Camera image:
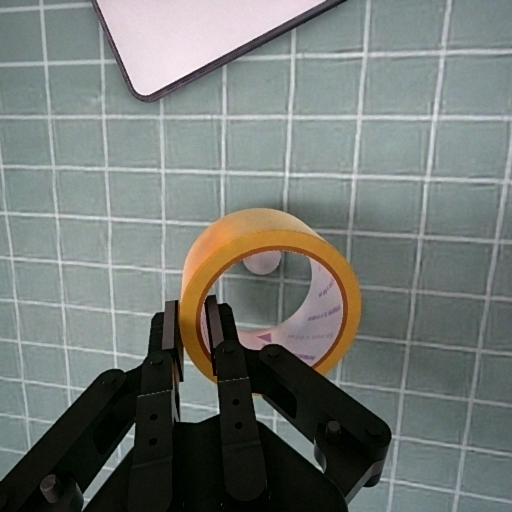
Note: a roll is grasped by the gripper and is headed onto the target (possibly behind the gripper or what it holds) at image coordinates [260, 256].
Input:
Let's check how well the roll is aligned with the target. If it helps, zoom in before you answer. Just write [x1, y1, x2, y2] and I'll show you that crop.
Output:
[150, 160, 370, 380]
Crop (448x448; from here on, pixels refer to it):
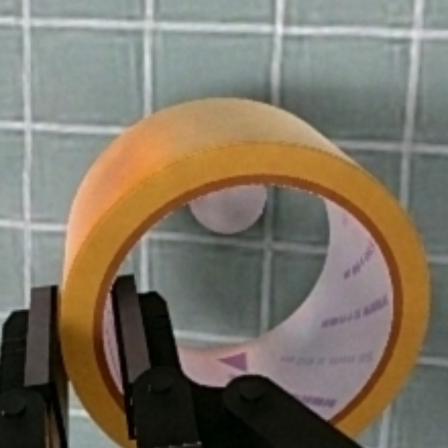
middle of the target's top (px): x=225, y=195
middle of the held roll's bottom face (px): x=217, y=244
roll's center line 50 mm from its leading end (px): x=249, y=317
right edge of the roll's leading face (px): x=360, y=232
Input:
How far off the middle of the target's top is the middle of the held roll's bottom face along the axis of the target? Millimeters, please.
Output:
Unclear when looking along the axis: probably 16 to 43 mm. A side view would settle it.
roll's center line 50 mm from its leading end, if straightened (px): x=182, y=292
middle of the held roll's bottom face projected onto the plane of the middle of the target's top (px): x=234, y=222
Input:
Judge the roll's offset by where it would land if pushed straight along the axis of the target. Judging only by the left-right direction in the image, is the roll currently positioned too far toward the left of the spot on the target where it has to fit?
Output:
No
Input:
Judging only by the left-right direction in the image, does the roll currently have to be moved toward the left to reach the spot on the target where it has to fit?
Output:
Yes
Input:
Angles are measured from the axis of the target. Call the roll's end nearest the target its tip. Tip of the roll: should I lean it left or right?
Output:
Right.
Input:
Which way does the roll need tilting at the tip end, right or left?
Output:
Right
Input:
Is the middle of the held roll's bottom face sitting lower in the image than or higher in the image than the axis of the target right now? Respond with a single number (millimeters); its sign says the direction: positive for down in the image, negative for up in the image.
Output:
10
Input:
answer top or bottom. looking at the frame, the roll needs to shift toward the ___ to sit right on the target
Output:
top
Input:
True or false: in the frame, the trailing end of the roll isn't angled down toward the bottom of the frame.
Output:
False
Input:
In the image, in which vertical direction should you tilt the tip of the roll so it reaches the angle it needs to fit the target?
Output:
Down
